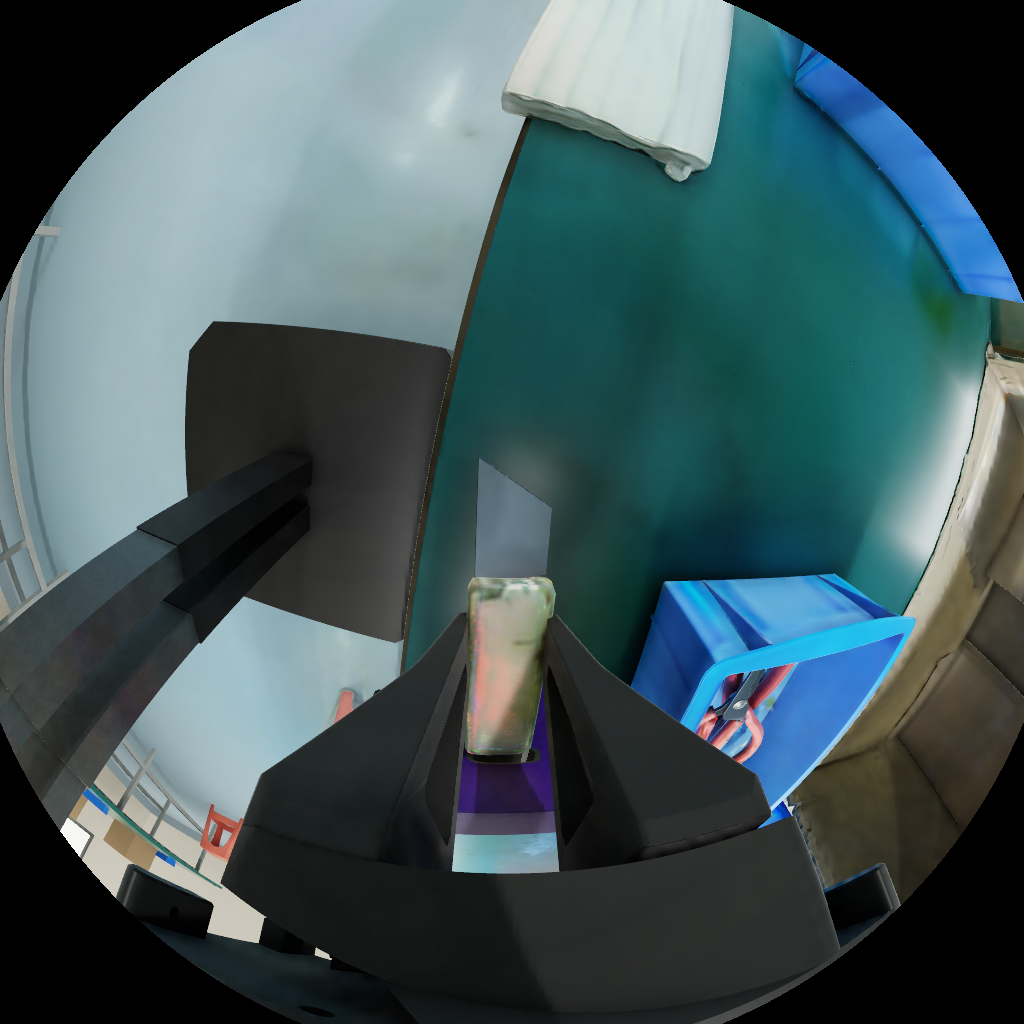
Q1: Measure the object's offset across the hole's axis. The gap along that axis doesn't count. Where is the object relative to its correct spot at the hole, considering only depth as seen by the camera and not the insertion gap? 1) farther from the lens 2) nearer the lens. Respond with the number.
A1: 2
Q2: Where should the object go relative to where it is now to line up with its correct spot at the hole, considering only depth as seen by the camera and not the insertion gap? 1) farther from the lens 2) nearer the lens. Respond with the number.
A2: 1
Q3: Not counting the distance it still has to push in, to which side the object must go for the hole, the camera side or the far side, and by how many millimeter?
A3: To the far side, 1.8 mm.
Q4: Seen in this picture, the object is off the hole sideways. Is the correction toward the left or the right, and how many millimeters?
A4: Toward the right, 2.8 mm
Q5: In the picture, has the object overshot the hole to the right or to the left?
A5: It has overshot to the left.
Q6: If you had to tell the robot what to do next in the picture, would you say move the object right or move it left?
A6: I'd say move it right.
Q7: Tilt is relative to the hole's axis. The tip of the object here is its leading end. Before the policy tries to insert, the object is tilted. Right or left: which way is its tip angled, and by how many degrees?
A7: Right, 2 degrees
